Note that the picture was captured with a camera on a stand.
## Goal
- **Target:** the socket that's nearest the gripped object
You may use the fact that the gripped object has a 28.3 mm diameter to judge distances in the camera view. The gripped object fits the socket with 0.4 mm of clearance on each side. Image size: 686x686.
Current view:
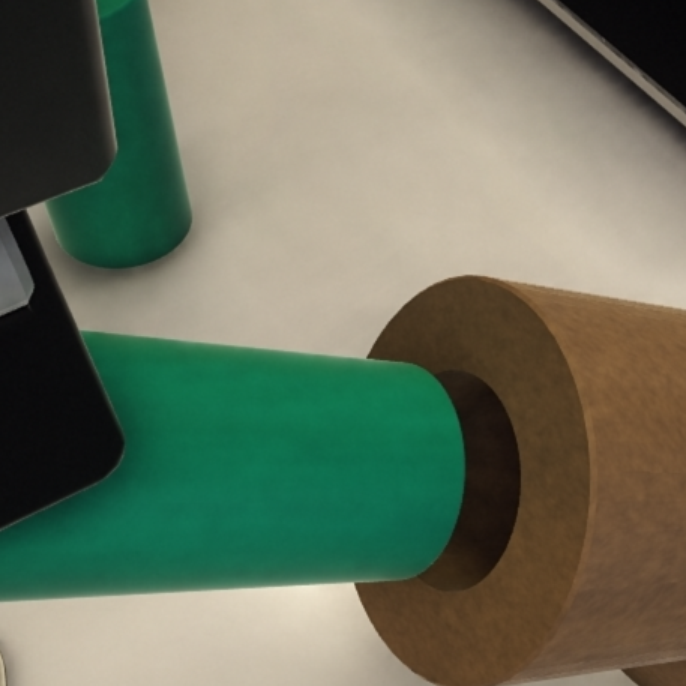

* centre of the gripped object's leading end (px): [399, 470]
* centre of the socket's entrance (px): [448, 480]
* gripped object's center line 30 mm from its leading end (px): [181, 465]
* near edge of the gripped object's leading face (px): [467, 471]
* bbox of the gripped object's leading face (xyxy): [340, 363, 467, 579]
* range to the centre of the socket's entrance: 15.2 cm
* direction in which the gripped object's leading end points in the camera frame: [0.74, 0.06, 0.67]
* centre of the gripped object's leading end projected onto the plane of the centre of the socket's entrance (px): [434, 471]
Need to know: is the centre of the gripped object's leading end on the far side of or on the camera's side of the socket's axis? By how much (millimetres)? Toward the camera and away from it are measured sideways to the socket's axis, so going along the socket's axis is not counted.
far side, 3.1 mm
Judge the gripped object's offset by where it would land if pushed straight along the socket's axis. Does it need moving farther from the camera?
No.
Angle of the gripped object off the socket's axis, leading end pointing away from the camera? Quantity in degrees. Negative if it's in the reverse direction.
0
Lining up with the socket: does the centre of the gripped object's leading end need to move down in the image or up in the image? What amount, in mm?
down, 1.1 mm
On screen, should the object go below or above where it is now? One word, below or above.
below
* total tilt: 0 deg
